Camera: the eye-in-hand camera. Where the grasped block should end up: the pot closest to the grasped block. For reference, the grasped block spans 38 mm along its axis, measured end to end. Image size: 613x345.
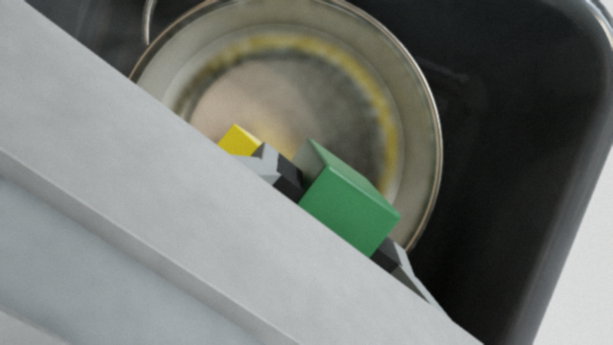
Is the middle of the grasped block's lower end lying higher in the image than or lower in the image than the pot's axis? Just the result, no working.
lower
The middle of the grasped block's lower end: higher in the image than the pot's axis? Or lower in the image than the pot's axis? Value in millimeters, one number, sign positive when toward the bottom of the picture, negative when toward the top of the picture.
14.2
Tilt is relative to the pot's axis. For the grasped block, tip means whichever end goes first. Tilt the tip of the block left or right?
Right
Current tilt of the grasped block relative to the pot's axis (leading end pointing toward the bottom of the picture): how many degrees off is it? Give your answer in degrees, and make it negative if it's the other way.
-10.0
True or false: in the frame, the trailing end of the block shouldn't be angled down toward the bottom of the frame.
True
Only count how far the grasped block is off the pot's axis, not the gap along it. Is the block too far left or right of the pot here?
right
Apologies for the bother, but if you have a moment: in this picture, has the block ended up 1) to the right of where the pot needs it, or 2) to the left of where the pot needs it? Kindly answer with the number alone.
1
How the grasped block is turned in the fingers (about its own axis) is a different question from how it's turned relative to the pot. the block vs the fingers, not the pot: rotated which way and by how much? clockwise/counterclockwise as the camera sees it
counterclockwise, 3.0°
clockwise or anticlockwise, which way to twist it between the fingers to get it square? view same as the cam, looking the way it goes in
clockwise
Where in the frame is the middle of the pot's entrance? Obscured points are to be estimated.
(278, 158)
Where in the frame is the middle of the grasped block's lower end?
(305, 201)
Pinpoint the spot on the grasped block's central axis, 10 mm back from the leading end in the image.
(309, 211)
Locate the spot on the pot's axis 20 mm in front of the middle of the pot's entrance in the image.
(277, 161)
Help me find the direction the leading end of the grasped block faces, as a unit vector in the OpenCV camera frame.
[-0.13, -0.25, 0.96]
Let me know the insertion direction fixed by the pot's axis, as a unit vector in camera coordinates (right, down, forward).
[-0.05, -0.08, 1.00]
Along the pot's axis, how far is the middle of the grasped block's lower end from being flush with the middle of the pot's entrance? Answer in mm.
Unclear when looking along the axis: roughly 3 to 22 mm. A look from the side would settle it.
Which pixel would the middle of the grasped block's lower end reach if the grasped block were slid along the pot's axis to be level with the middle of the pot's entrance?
(304, 196)
